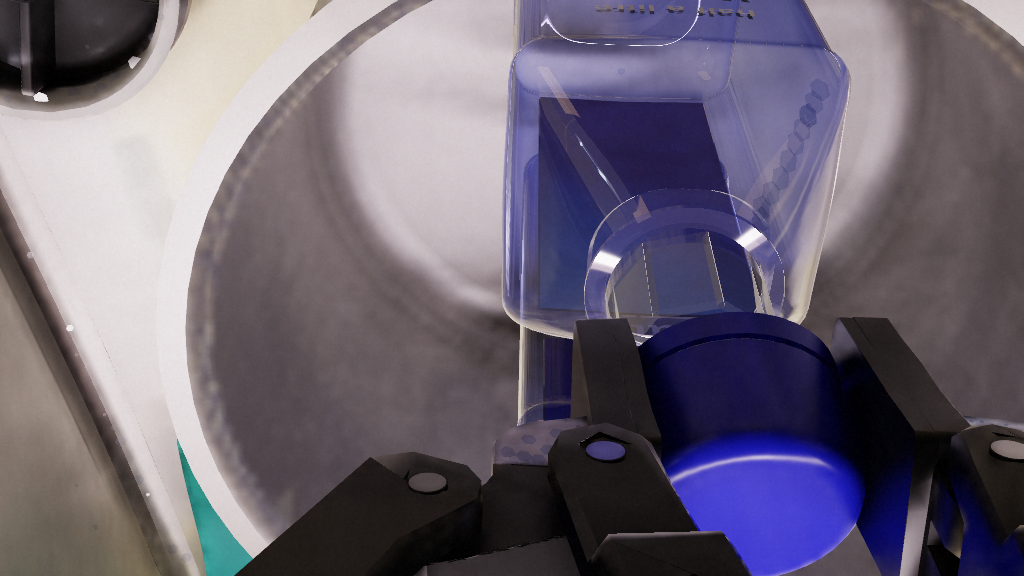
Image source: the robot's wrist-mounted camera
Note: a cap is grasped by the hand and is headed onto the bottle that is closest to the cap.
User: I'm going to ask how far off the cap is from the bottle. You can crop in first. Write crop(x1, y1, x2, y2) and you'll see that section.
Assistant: crop(500, 196, 880, 576)
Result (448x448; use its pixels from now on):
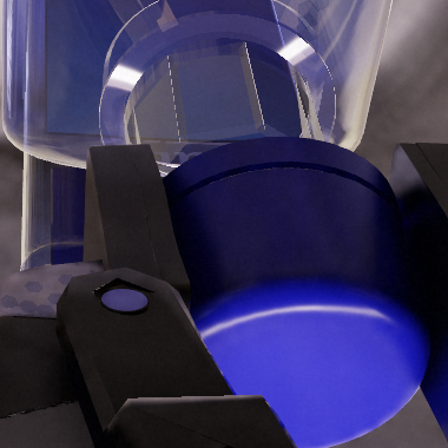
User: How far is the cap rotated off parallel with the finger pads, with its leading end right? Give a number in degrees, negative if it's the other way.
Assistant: 0
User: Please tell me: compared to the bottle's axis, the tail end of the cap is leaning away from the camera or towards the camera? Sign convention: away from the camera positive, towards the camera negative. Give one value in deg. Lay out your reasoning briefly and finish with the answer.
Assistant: If it were straight, the cap would be seen about 38° from end-on
It's seen about 49° from end-on
Its tail end leans 49 - 38 = 11° away from the camera, so its leading end points towards the camera
=> 11
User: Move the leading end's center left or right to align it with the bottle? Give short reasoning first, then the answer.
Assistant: Leading end at [264, 231], bottle at [234, 210]
Gap along the axis ≈ 5.2 mm
Pushed straight on, it lands at [259, 205]
Its miss has a component of 25.4 px right
Scale that way ≈ 8.21 px/mm
Offset = 25.4 / 8.21 = 3.1 mm
=> left
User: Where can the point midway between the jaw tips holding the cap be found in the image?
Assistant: [261, 228]
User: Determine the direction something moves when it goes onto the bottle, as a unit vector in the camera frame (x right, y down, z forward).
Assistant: [0.02, -0.54, 0.84]
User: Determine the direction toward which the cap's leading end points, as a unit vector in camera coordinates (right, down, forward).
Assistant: [-0.01, -0.68, 0.73]
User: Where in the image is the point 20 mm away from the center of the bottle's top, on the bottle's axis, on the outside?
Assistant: [254, 317]
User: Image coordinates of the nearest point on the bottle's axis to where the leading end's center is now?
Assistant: [239, 236]
